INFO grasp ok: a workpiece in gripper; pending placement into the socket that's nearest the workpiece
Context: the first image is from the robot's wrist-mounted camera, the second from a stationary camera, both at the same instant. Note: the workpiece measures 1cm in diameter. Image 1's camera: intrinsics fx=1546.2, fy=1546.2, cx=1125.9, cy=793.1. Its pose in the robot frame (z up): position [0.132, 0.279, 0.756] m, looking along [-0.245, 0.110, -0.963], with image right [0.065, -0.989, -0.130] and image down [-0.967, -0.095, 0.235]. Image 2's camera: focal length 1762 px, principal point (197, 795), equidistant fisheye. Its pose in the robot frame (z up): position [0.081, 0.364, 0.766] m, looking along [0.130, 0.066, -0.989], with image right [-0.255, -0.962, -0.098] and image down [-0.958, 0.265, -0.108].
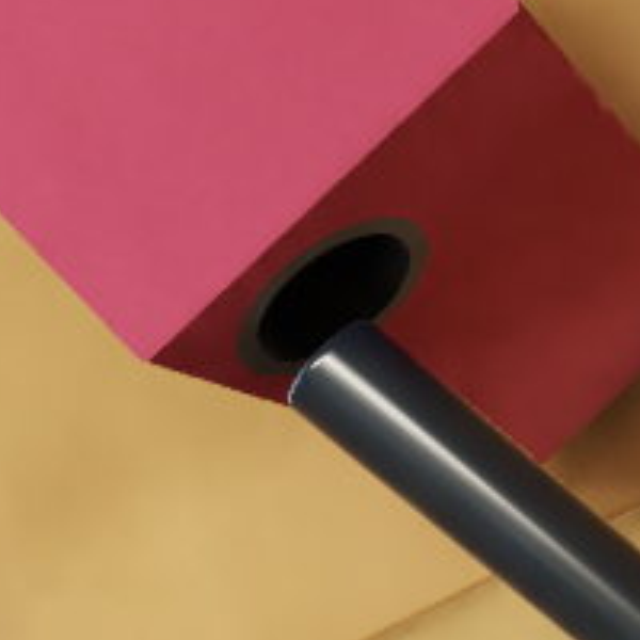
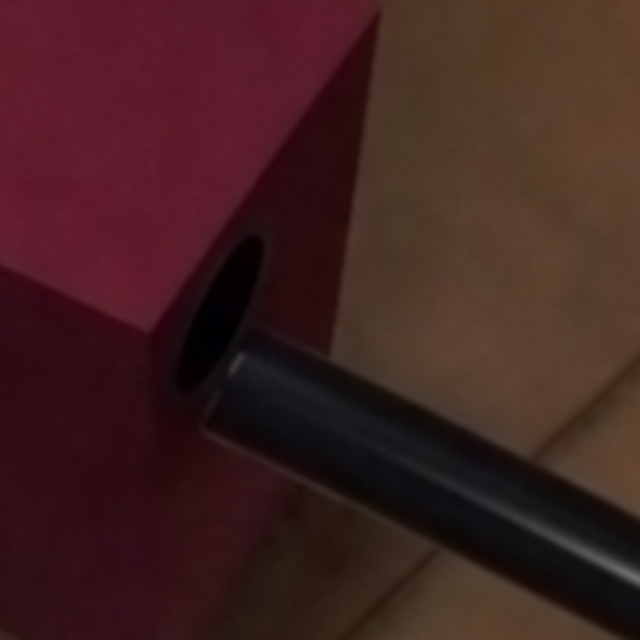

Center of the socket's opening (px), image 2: (221, 314)
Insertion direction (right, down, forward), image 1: [-0.67, -0.74, -0.09]

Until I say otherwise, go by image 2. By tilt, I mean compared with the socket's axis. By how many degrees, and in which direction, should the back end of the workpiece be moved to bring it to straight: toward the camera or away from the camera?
11°, toward the camera

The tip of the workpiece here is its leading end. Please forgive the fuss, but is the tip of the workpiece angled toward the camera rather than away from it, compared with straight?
Yes
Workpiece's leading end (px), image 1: (329, 362)
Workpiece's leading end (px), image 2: (224, 375)
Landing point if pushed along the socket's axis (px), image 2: (194, 361)

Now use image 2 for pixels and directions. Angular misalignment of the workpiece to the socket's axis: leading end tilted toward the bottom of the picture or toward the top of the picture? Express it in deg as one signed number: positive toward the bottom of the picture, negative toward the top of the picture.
0
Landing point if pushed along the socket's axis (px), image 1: (306, 337)
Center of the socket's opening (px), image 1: (336, 298)

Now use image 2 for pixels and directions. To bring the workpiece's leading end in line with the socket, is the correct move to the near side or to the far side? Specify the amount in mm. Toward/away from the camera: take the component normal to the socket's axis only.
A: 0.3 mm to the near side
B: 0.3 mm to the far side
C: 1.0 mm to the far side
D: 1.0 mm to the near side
C

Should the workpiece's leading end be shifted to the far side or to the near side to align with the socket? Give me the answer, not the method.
Far side

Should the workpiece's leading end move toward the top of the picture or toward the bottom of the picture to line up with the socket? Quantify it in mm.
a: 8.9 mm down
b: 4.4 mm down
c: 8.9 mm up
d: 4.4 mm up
d

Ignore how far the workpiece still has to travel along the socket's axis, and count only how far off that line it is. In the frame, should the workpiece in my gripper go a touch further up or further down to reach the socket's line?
up
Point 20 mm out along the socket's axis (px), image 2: (441, 420)
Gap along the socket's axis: 2.7 mm
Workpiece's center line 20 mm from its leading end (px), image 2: (446, 484)
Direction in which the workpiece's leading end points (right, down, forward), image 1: [-0.72, -0.64, -0.25]
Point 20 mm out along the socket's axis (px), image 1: (506, 480)
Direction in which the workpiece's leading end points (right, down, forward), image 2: [-0.90, -0.43, -0.05]
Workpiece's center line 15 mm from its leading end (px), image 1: (477, 486)

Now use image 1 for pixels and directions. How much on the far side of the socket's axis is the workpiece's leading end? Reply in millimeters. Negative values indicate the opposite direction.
2.2

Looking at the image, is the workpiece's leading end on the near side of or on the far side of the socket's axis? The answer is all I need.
Far side
